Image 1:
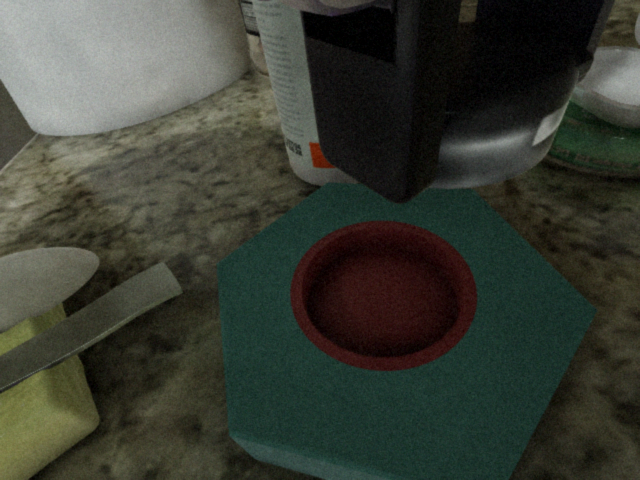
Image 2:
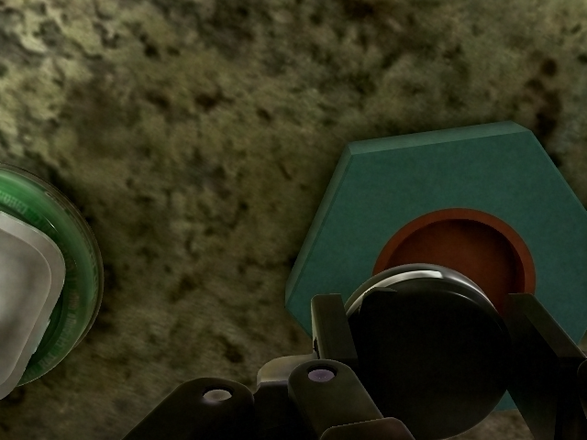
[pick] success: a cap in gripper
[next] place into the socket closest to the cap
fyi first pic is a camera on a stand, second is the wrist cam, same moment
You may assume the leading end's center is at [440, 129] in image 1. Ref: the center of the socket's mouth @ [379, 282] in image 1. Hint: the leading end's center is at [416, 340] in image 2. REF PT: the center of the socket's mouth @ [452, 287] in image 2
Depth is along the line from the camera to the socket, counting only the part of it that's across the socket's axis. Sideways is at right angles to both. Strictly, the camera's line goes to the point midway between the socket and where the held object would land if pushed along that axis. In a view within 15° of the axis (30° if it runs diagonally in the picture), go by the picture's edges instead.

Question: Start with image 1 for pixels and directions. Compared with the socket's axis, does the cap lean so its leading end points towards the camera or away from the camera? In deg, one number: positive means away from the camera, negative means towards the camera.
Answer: 1
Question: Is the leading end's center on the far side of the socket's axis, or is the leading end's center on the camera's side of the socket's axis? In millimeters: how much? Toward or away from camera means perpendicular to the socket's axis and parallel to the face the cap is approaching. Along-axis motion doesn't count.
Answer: 12.2 mm to the far side
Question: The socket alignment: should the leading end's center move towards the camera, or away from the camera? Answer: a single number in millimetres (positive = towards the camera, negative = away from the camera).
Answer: 12.2
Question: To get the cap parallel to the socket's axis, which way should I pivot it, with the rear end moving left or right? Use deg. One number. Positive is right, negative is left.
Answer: -1
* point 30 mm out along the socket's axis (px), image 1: [377, 194]
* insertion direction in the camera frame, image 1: [0.14, 0.69, 0.71]
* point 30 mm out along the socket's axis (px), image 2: [477, 331]
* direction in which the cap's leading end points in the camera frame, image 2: [0.01, -0.26, 0.97]
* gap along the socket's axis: 37.8 mm
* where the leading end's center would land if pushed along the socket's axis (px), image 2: [395, 283]
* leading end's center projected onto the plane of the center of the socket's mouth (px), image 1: [425, 251]
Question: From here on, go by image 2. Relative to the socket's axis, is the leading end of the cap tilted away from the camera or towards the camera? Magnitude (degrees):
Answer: 1 degree away
